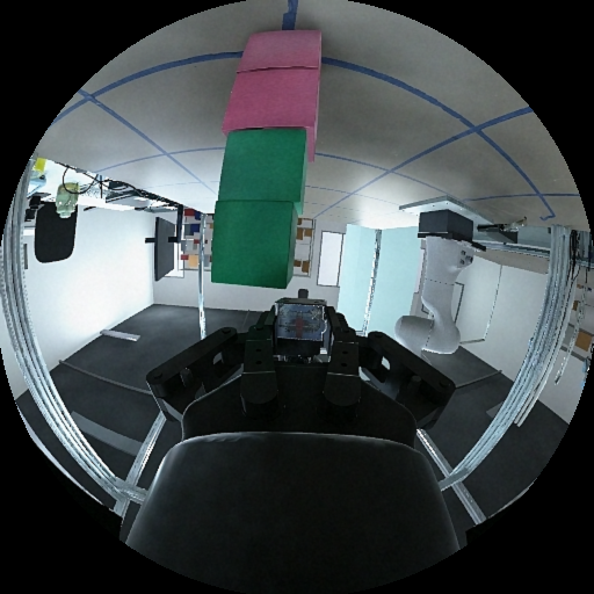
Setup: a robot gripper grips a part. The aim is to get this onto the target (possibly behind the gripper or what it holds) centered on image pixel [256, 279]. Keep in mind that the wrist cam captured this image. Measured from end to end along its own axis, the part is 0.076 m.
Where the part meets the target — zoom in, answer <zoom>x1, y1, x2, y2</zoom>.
<zoom>130, 120, 470, 460</zoom>
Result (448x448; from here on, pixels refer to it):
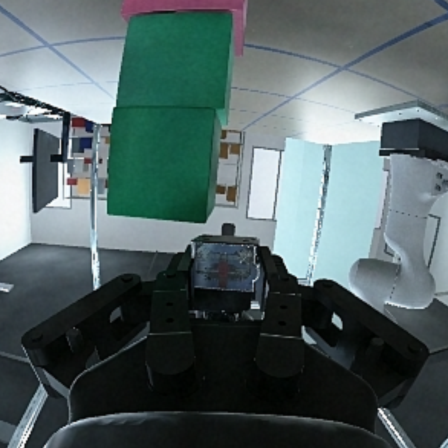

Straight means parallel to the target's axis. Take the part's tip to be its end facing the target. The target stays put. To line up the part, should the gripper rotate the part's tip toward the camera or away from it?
Rotate the tip 7° toward the camera.

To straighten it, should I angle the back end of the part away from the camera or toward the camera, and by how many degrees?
Away from the camera, 7 degrees
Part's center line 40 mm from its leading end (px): (224, 308)
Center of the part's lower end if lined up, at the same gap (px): (165, 233)

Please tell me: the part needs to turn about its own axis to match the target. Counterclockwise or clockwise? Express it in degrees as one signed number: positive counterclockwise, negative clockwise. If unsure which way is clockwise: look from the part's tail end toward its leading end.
-6

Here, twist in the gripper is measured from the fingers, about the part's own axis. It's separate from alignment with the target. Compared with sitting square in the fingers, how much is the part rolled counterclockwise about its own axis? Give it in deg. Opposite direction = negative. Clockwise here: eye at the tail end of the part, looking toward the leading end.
7

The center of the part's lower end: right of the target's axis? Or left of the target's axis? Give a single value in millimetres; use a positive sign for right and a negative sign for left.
33.0

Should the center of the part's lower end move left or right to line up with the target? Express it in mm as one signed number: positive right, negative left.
-33.0

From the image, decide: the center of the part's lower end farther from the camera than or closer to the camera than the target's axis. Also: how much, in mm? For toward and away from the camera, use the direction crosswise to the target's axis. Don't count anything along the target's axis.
Hard to tell from this view: somewhere between 16.0 mm closer and 1.0 mm farther. I'd look again from closer, or from another side.
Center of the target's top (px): (166, 210)
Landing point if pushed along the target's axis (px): (229, 216)

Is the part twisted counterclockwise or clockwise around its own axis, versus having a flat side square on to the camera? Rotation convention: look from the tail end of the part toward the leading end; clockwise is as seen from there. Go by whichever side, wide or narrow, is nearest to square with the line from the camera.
Counterclockwise
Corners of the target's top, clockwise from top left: (105, 215), (140, 202), (214, 208), (205, 224)
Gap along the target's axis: 12.3 mm
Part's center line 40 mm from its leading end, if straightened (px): (220, 304)
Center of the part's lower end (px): (227, 238)
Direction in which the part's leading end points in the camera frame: [0.04, -0.99, -0.12]

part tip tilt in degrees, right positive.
-2

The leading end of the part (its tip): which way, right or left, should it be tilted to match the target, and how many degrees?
Right, 2°
